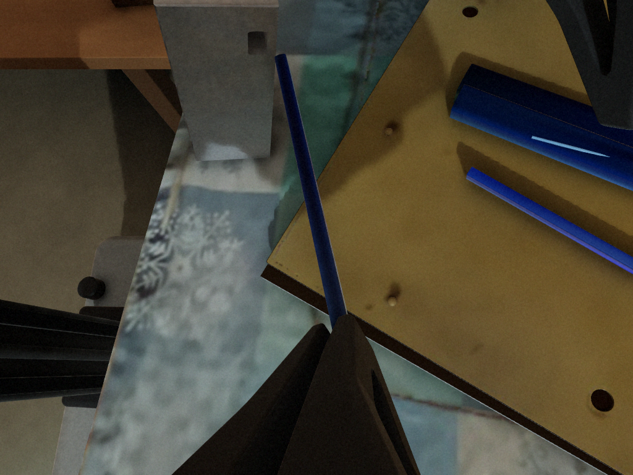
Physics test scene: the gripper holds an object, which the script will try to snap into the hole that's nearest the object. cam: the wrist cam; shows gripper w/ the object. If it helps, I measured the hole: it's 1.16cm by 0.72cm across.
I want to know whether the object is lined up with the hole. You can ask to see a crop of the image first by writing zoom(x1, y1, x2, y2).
zoom(190, 0, 370, 180)
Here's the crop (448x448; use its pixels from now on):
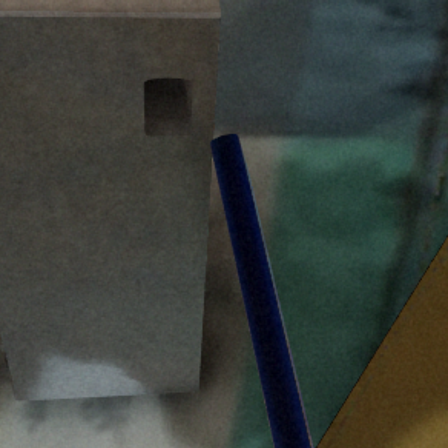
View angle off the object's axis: 39 degrees

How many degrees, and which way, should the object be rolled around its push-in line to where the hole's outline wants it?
16° clockwise.

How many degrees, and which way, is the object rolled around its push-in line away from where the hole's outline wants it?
16° counterclockwise.

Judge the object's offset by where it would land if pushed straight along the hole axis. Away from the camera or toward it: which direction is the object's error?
Away from the camera.

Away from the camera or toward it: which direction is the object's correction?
Toward the camera.
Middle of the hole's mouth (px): (168, 107)
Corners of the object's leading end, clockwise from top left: (208, 138), (237, 130), (250, 177), (222, 185)
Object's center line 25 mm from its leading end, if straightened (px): (248, 298)

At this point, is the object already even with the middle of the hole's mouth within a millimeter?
No
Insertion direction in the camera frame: [-0.13, -0.94, 0.31]
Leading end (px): (229, 158)
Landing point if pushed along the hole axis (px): (225, 126)

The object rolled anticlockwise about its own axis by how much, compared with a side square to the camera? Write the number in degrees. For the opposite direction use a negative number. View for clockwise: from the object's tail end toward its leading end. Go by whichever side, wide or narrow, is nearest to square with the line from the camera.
4
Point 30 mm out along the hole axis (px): (187, 278)
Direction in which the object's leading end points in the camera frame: [-0.19, -0.86, 0.47]

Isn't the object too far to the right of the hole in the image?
Yes

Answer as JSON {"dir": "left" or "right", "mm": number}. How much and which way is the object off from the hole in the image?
{"dir": "right", "mm": 8.3}

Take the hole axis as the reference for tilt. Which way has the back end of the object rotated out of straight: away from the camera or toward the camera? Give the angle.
Toward the camera, 10°
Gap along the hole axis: 6.1 mm
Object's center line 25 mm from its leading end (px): (256, 276)
